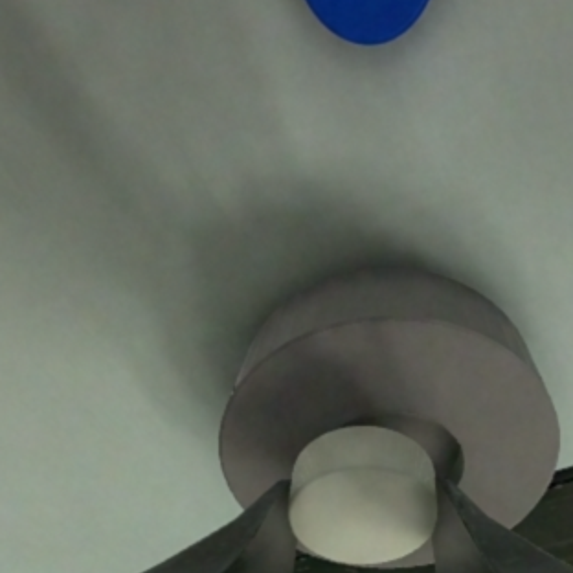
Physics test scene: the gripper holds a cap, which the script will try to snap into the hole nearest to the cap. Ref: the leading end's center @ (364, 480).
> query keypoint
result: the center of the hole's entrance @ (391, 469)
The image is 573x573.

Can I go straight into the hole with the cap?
No. Shift the cap 8.4 mm right and 2.4 mm away from the camera. Then guide it straight in.

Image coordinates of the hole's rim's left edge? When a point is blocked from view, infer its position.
(317, 469)

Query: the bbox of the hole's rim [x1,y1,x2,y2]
[317, 411, 464, 517]

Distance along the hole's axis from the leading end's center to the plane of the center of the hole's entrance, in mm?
7.1 mm

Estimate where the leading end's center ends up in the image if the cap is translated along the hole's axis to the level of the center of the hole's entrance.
(364, 463)

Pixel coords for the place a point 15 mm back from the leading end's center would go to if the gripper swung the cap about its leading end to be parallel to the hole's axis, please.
(363, 518)
